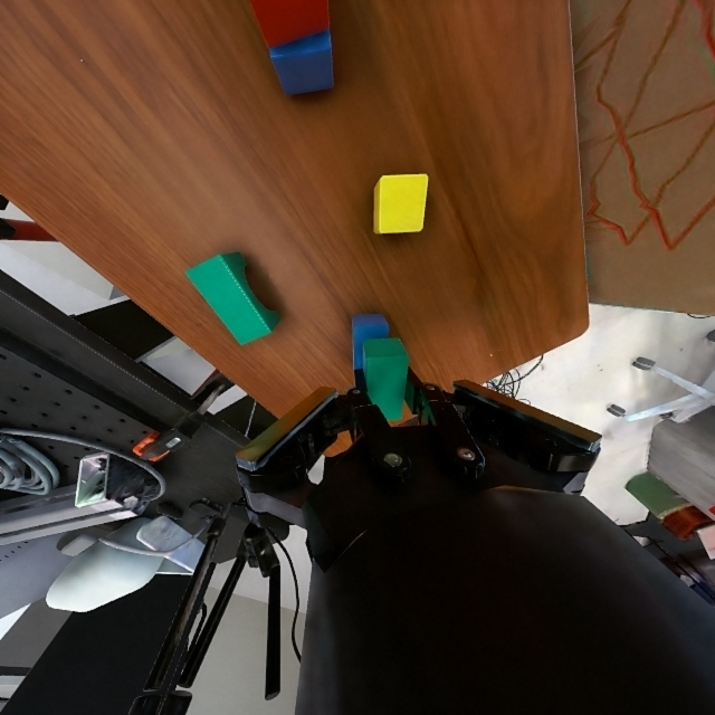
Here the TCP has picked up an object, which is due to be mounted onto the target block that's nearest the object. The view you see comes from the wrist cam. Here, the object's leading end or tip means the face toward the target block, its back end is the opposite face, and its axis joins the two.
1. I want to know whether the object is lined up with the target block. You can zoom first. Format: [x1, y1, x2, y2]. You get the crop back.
[320, 290, 460, 430]
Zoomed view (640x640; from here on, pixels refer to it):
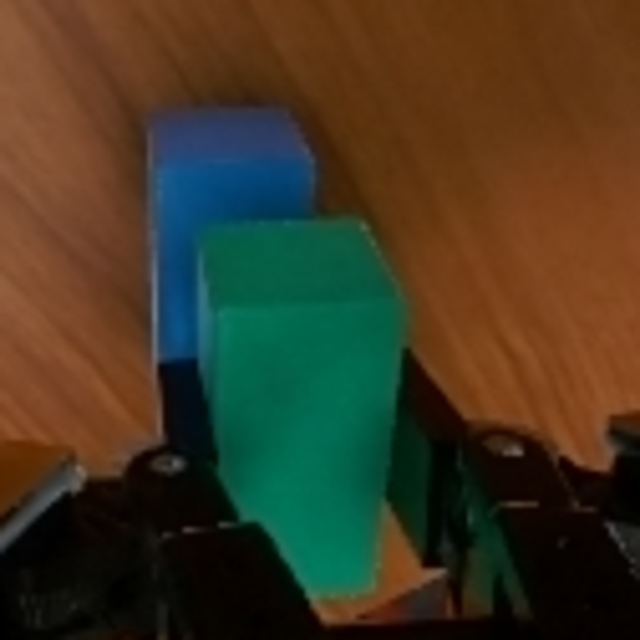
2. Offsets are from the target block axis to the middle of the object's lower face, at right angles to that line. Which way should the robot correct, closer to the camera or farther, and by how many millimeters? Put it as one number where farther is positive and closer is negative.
-8 mm
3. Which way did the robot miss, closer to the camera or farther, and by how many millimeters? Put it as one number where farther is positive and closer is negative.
+8 mm
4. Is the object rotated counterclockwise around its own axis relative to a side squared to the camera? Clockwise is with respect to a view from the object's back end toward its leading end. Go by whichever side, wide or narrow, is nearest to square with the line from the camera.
no
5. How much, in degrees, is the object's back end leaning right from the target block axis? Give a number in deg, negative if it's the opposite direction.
-0.6
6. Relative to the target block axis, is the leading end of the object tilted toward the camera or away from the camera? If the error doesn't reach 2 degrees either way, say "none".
none
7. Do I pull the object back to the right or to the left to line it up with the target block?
left
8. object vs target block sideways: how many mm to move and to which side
5 mm, left
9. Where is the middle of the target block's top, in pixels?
(231, 310)
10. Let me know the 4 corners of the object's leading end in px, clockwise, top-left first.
(195, 222), (364, 214), (339, 485), (198, 493)
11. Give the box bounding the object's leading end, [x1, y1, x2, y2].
[195, 214, 364, 493]
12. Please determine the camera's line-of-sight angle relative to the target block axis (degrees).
30.9 degrees
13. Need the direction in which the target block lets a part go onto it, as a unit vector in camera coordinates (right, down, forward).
[-0.06, -0.50, 0.87]
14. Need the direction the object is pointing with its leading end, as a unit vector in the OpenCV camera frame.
[-0.05, -0.51, 0.86]
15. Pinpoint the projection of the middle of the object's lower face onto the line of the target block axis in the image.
(238, 337)
